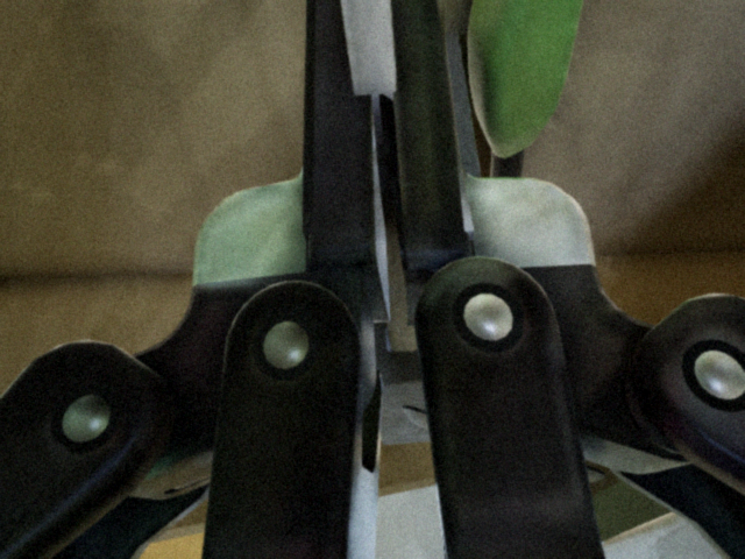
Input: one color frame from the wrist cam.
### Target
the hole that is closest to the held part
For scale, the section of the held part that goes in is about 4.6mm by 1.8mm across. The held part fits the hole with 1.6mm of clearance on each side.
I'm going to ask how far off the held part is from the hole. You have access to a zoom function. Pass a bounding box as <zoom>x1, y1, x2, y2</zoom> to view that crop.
<zoom>300, 210, 500, 410</zoom>
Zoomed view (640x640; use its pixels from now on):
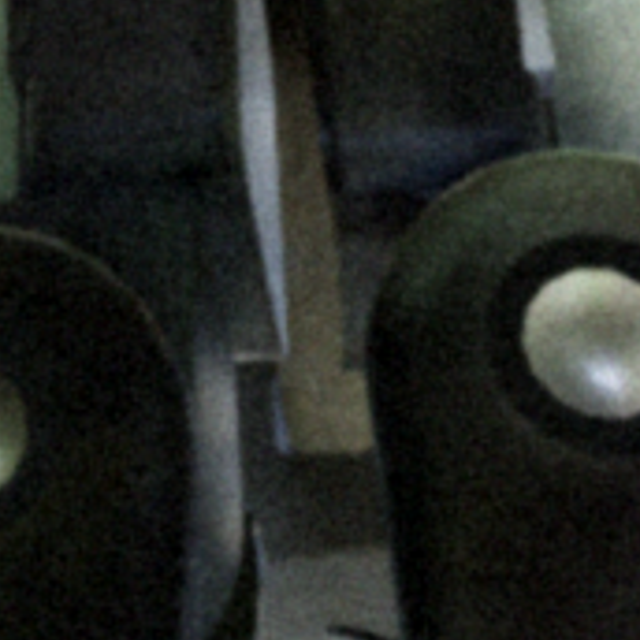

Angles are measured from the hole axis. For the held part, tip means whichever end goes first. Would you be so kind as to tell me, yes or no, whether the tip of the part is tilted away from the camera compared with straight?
No
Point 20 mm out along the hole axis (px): [314, 239]

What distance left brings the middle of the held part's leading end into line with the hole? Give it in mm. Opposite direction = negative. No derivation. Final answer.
-1.0

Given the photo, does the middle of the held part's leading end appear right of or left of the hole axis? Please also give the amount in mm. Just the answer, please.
Left, 1.0 mm
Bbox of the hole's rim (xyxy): [270, 358, 417, 453]
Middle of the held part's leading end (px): [332, 442]
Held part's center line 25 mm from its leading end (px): [302, 161]
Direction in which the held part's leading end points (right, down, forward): [0.09, 0.59, 0.80]

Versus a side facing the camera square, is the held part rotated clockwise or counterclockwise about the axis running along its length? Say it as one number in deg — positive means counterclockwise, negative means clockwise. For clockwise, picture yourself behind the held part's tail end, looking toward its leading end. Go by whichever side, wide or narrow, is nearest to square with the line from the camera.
-6
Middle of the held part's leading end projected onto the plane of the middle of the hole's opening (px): [336, 463]

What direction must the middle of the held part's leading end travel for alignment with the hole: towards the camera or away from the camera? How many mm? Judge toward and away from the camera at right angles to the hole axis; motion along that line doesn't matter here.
Away, 3.4 mm

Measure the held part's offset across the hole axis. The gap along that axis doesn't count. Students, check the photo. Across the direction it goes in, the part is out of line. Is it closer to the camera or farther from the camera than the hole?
Closer
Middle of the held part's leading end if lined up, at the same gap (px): [339, 383]
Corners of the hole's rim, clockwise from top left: [270, 371], [409, 358], [417, 440], [276, 453]
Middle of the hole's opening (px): [343, 405]

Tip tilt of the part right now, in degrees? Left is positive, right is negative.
+2°

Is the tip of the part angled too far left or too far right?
Too far left
